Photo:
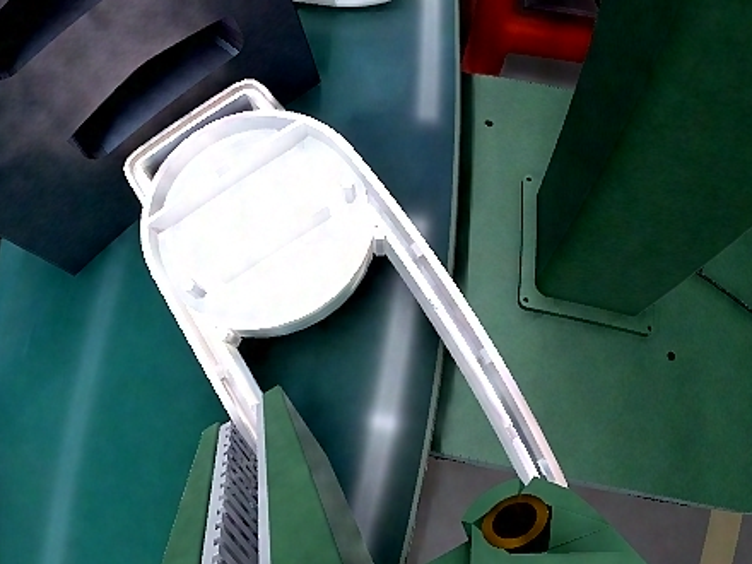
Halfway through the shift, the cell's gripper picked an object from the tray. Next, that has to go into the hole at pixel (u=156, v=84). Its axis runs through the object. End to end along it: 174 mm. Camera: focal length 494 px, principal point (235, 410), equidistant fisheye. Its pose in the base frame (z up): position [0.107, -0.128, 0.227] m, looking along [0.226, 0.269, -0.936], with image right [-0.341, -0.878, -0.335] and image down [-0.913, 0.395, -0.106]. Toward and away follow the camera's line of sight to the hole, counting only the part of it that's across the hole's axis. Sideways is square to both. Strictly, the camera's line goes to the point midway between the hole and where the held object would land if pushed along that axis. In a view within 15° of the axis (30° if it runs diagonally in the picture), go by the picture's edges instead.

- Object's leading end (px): (190, 125)
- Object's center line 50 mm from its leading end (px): (275, 245)
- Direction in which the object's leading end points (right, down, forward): [-0.48, -0.86, 0.16]
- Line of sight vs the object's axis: 50 deg
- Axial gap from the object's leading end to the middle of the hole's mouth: 7 mm
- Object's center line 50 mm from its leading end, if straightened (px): (284, 227)
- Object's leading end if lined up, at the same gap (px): (167, 95)
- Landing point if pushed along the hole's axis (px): (179, 114)
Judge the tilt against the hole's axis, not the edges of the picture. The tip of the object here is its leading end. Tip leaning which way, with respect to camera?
Toward the camera.
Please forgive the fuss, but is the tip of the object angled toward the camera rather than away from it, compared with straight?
Yes
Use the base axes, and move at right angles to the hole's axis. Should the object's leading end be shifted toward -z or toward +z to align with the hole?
+z
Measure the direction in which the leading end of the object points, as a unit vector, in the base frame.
[0.99, 0.13, 0.10]
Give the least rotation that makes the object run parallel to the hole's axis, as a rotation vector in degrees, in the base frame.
[-1, 6, 5]
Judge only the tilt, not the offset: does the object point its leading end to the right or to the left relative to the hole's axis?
Right
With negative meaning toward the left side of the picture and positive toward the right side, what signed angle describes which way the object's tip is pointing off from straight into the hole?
+6°
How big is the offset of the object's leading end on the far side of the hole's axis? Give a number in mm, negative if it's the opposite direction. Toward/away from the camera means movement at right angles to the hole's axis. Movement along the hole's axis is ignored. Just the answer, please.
15
